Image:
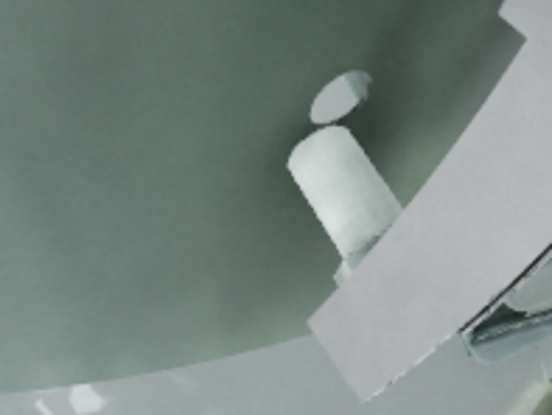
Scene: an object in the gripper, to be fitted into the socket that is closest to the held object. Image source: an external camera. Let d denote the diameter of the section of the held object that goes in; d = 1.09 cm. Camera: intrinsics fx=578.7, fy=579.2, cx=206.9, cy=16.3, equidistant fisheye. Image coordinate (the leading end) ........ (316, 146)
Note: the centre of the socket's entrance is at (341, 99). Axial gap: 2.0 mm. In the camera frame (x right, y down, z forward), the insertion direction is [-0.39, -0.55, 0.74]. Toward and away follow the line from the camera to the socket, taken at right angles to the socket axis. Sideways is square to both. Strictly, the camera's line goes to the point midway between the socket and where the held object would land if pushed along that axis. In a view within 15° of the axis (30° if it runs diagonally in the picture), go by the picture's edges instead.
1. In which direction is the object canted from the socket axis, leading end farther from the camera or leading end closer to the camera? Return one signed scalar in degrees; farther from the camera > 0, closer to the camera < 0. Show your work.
If it were straight, the object would be seen about 59° from end-on
It's seen about 68° from end-on
Its rear end leans 68 - 59 = 9° farther from the camera, so its leading end points closer to the camera
Answer: -9
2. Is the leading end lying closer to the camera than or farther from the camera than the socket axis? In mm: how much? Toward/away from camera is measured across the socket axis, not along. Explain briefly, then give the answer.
Leading end at (316, 146), socket at (341, 99)
Gap along the axis ≈ 2.0 mm
Pushed straight in, it lands at (310, 137)
Its miss has a component of 10.3 px farther from the camera
Scale that way ≈ 3.39 px/mm
Offset = 10.3 / 3.39 = 3.0 mm
Answer: farther, 3.0 mm
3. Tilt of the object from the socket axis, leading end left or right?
right
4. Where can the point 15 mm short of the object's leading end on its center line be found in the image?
(367, 223)
